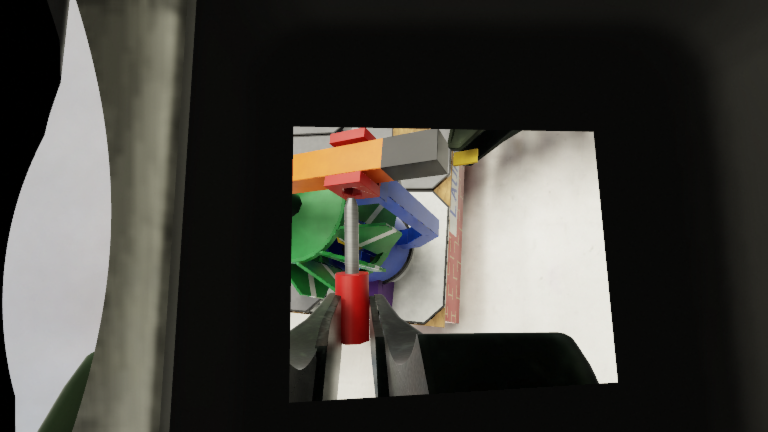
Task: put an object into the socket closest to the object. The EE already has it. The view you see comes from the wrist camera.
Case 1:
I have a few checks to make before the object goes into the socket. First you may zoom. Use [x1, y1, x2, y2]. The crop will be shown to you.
[300, 160, 420, 280]
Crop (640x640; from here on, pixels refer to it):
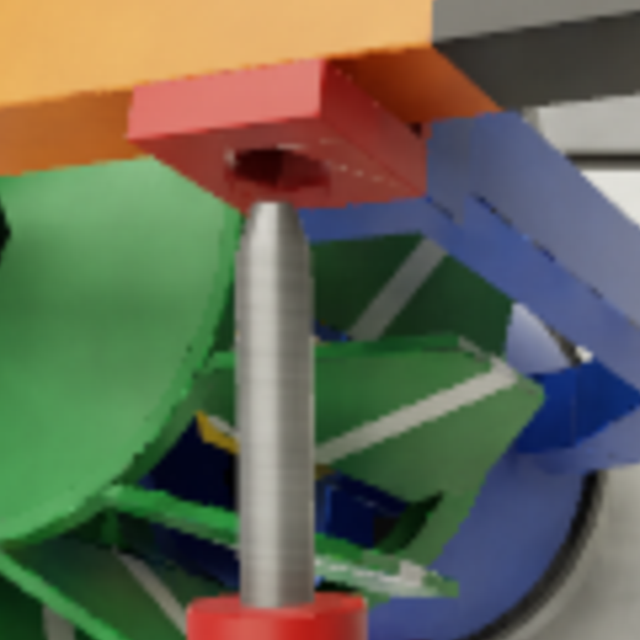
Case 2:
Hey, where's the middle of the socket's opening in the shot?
(277, 169)
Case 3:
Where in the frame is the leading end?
(272, 202)
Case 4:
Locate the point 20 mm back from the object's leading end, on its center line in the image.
(275, 451)
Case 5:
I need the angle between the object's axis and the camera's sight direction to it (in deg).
85.5
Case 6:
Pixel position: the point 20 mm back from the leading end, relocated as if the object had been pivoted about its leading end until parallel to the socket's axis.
(247, 445)
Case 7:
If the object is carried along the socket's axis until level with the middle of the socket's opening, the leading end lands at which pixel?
(277, 157)
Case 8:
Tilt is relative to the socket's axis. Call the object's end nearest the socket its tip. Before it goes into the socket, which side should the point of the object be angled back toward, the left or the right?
It should be angled back toward the right.
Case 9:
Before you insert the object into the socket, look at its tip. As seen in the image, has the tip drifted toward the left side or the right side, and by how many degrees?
The left side, 6.6 degrees
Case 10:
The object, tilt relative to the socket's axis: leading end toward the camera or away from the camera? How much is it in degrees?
15.2 degrees toward
